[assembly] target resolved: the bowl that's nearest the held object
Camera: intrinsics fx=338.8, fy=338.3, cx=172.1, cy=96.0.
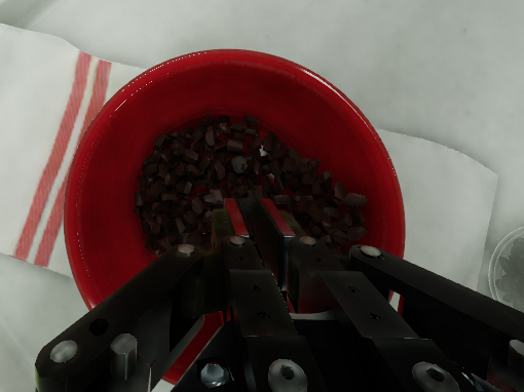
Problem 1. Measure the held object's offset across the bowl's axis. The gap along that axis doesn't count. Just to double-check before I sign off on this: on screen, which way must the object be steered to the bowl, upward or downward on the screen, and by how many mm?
Downward, 5 mm

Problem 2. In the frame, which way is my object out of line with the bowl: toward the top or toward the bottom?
top

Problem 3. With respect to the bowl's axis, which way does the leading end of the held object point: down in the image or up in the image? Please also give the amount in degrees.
Can't tell exactly from this view: probably between 1 deg up and 27 deg down. I'd look again from closer, or from another side.

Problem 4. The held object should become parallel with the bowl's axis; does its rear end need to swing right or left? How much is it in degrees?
Can't tell exactly from this view: somewhere between 26 deg left and 2 deg right. A closer look or another angle would help.

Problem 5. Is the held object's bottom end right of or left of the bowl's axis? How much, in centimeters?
right, 0.8 cm
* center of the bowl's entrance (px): [228, 217]
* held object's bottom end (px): [245, 206]
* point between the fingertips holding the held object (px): [246, 218]
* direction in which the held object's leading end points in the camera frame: [0.02, 0.28, 0.96]
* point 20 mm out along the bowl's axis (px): [232, 228]

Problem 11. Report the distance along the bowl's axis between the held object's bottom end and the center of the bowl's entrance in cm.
Can't tell exactly when looking along the axis: about 0 to 1.1 cm. A side view would help.
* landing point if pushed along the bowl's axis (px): [245, 206]
